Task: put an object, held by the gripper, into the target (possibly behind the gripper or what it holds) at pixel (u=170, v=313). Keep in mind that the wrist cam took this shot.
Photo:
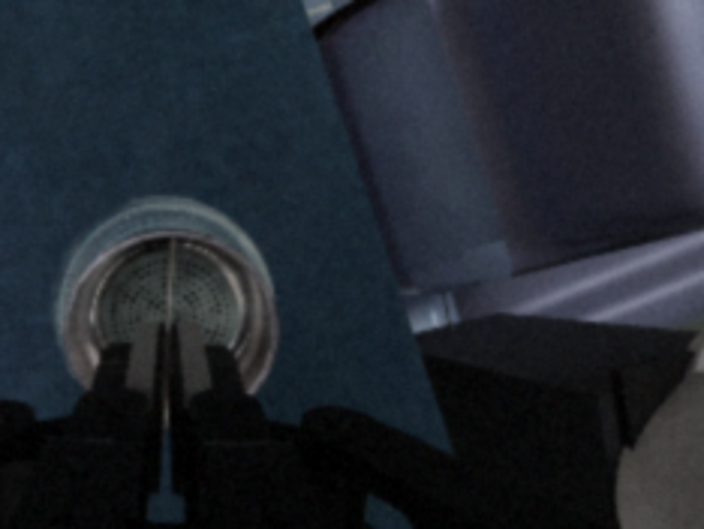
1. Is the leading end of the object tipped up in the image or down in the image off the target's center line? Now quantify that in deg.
Hard to tell from this view: probably between 34° up and 4° up. A closer look or another angle would help.
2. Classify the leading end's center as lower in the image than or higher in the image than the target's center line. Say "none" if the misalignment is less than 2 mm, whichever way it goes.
none
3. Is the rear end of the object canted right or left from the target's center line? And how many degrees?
Hard to tell from this view: somewhere between 29° left and 1° right. I'd look again from closer, or from another side.
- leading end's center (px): (170,315)
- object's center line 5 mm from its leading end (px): (170,322)
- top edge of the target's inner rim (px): (170,215)
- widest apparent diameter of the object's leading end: 167 px
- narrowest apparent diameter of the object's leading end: 156 px
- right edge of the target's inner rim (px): (264,313)
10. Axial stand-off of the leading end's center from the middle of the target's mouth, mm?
Unclear from nearly end-on: about 4 to 24 mm. A look from the side would help.
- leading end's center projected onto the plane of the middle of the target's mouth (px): (166,313)
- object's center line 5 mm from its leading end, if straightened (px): (172,317)
